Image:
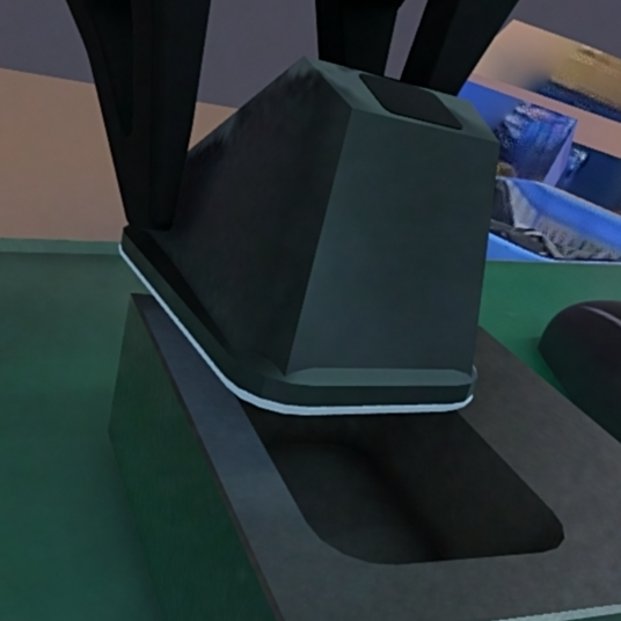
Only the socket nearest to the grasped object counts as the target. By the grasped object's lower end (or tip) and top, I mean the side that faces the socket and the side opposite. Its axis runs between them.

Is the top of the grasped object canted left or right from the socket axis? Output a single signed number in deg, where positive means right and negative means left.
-1
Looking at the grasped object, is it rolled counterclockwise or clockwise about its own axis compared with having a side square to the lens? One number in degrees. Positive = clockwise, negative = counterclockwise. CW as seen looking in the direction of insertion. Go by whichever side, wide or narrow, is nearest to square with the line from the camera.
-30
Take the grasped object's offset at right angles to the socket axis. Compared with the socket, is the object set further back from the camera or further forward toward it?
Further back
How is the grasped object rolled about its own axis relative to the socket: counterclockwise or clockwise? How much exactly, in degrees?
counterclockwise, 6 degrees
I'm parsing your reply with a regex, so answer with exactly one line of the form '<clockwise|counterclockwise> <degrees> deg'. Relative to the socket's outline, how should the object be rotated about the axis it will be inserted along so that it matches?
clockwise 6 deg
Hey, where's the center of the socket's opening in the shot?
(370, 425)
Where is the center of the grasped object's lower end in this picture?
(281, 320)
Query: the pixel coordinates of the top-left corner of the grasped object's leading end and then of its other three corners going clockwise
(106, 243), (301, 262), (491, 414), (246, 422)
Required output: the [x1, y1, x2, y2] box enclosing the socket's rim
[197, 328, 588, 570]
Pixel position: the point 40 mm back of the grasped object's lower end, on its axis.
(336, 93)
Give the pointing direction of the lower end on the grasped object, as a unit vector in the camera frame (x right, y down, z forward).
[-0.26, 0.88, 0.39]
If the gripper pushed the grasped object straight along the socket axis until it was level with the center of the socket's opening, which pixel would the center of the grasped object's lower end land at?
(268, 373)
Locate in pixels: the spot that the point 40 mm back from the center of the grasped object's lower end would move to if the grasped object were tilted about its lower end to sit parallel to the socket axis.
(338, 95)
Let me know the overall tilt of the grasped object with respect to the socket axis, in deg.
2 degrees
